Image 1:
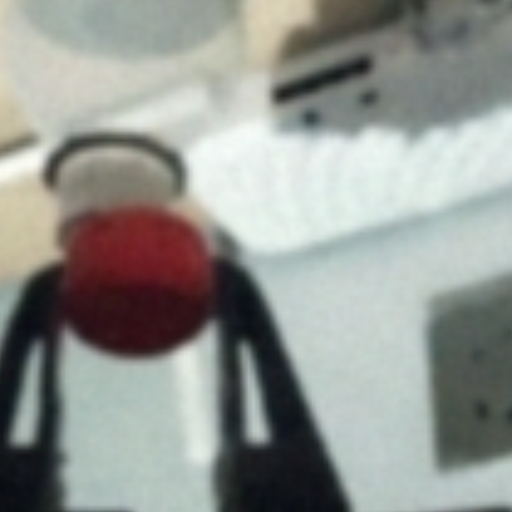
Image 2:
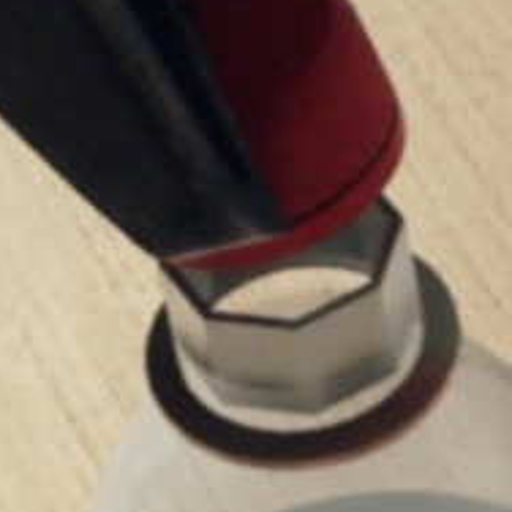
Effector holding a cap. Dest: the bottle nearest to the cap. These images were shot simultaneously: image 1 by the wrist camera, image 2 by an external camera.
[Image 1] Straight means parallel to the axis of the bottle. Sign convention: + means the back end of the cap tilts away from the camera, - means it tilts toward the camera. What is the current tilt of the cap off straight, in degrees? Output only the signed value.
-11.7
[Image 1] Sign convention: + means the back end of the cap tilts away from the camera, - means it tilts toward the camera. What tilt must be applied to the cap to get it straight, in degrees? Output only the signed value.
+11.7
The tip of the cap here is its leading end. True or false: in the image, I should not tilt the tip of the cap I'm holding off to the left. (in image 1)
True
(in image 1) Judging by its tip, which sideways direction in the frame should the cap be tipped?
Right
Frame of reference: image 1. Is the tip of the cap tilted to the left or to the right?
The tip is tilted to the left.
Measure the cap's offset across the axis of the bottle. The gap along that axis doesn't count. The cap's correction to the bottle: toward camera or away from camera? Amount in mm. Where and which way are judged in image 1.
Away from camera, 2 mm.
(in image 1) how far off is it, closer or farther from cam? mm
closer, 2 mm
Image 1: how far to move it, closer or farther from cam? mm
farther, 2 mm
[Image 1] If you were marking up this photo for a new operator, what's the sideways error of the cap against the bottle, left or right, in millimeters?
Right, 5 mm
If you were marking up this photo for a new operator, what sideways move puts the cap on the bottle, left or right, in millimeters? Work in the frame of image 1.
Left, 5 mm
